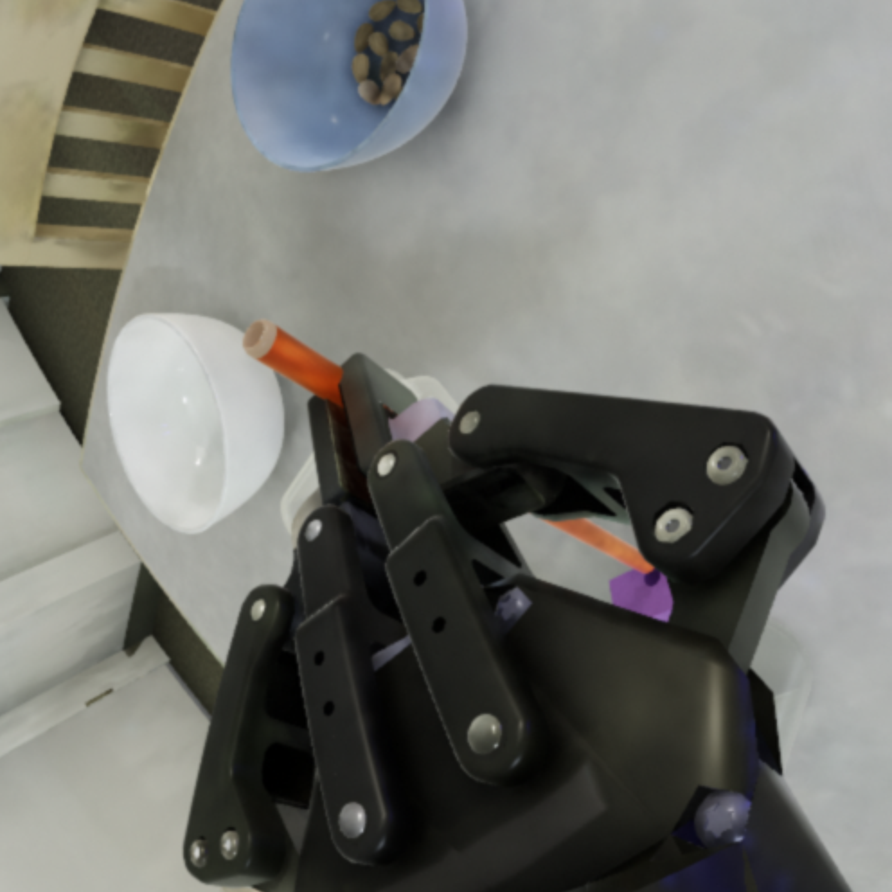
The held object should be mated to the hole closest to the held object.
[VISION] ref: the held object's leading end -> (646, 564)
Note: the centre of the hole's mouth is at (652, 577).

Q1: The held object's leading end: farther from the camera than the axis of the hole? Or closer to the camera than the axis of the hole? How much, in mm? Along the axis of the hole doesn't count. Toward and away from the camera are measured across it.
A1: 2 mm closer

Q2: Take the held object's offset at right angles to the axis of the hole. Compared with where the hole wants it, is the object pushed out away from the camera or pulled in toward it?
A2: Pulled in

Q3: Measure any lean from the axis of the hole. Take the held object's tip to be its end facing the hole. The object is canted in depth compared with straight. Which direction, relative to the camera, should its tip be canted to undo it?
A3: Toward the camera

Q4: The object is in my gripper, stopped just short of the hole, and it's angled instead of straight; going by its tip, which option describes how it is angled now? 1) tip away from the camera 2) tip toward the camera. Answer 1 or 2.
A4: 1

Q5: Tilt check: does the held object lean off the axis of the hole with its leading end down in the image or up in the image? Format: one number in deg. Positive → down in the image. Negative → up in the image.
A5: -1

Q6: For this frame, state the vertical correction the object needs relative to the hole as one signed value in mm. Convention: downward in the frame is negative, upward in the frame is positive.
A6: -4 mm

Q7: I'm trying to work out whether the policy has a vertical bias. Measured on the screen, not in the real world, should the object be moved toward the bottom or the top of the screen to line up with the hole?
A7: Bottom
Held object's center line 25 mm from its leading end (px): (626, 553)
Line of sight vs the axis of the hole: 38°
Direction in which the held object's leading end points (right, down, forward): [0.39, 0.35, 0.85]
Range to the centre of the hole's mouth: 34.9 cm
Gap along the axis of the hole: 11 mm
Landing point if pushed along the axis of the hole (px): (658, 572)
